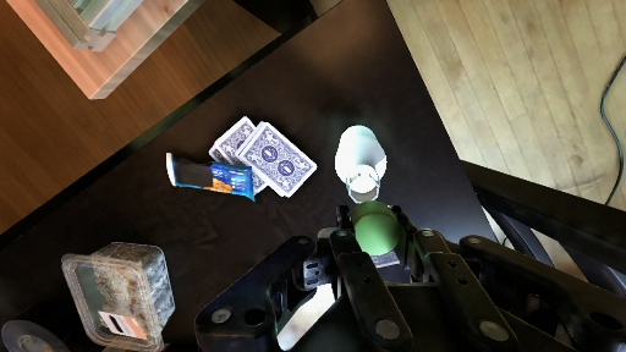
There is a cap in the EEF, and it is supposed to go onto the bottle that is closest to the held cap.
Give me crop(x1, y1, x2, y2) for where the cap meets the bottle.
crop(290, 130, 420, 260)
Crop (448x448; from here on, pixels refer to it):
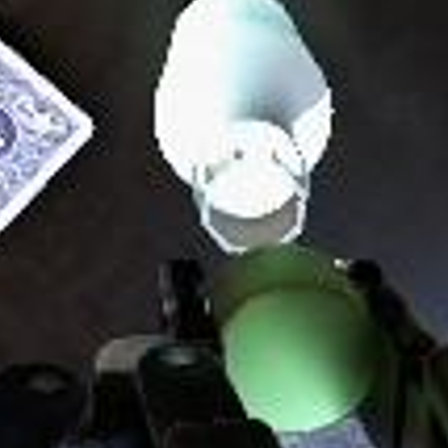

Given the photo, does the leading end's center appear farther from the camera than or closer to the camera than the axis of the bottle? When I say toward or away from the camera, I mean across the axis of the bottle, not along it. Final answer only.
farther

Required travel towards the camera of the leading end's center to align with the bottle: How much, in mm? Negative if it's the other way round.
+7.5

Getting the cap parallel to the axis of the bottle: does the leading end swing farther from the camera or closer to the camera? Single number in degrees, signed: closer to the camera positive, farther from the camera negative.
+1.4
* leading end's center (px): [276, 315]
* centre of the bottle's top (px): [253, 208]
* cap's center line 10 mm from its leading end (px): [287, 342]
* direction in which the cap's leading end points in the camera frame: [0.03, -0.29, 0.96]
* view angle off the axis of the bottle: 22.7°
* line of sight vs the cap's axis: 28.8°
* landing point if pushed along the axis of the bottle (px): [265, 240]
